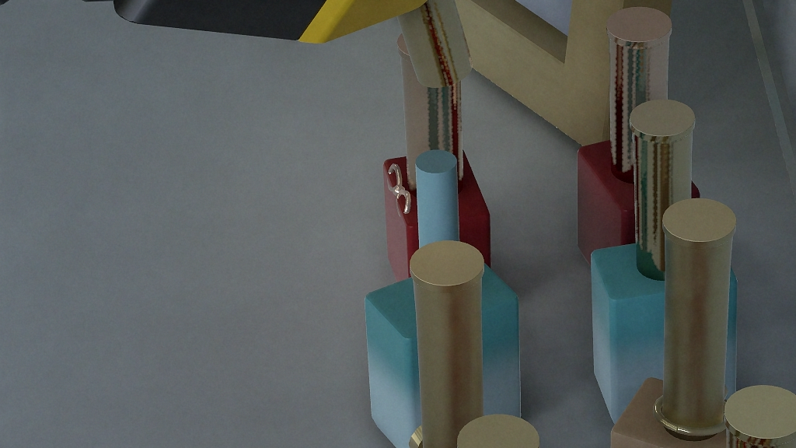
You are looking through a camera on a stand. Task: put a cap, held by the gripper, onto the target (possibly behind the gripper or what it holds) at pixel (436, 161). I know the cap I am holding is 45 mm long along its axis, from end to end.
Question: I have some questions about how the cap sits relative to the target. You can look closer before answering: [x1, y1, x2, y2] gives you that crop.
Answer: [300, 0, 580, 280]
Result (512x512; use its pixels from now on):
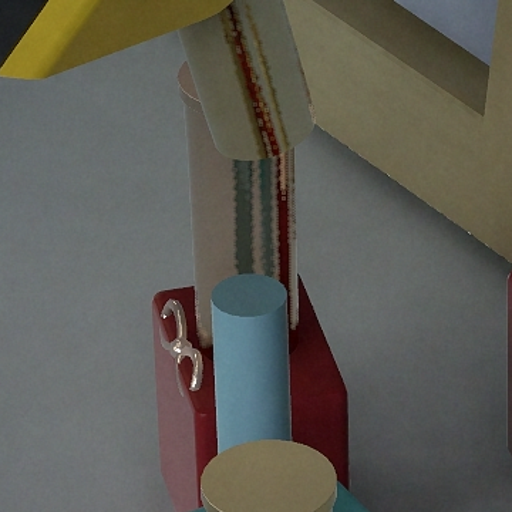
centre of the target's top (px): [248, 295]
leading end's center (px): [264, 128]
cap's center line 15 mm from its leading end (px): [232, 25]
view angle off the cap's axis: 57°
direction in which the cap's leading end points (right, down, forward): [0.26, 0.77, 0.59]
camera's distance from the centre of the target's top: 59.3 cm
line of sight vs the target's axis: 55°
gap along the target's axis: 27 mm
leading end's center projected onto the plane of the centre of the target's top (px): [271, 317]
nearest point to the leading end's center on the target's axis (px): [241, 107]
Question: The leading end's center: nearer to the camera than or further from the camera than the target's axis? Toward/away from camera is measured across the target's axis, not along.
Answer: nearer
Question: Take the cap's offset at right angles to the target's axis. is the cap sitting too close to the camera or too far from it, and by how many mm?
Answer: too close to the camera, 5 mm
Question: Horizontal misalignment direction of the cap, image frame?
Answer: right
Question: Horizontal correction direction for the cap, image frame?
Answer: left
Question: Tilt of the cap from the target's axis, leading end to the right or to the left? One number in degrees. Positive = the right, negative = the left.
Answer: 13
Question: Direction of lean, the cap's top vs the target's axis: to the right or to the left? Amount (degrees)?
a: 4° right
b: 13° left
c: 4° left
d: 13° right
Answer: b
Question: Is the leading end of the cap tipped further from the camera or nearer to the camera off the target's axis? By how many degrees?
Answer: further, 1°
